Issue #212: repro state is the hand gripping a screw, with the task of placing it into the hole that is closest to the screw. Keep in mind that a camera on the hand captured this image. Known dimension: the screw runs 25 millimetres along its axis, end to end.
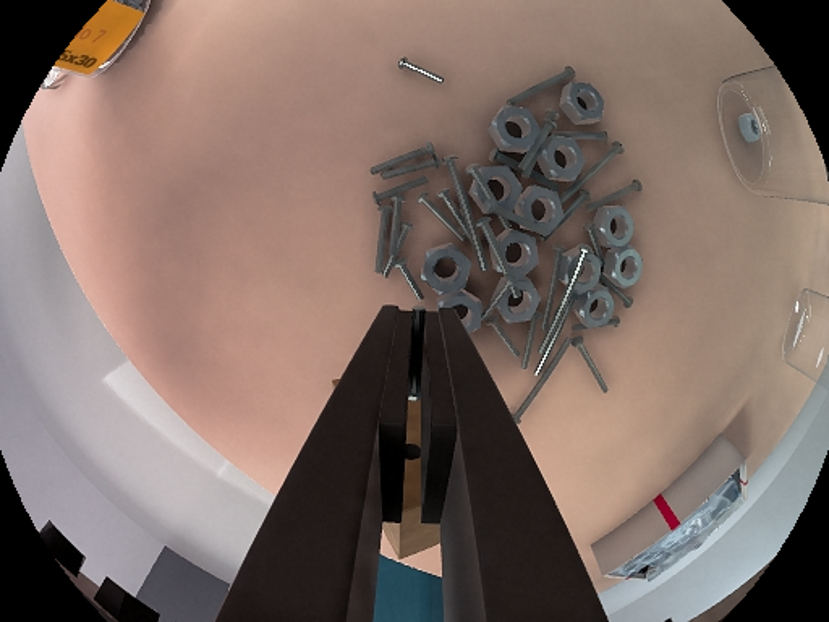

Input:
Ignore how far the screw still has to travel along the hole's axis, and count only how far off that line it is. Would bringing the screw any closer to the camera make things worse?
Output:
Yes
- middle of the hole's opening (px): (410, 451)
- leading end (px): (414, 398)
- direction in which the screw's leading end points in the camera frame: [-0.04, 0.96, 0.29]
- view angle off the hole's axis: 45.1°
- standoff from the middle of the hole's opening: 21.7 mm
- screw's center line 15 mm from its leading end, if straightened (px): (416, 346)
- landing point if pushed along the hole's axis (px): (411, 456)
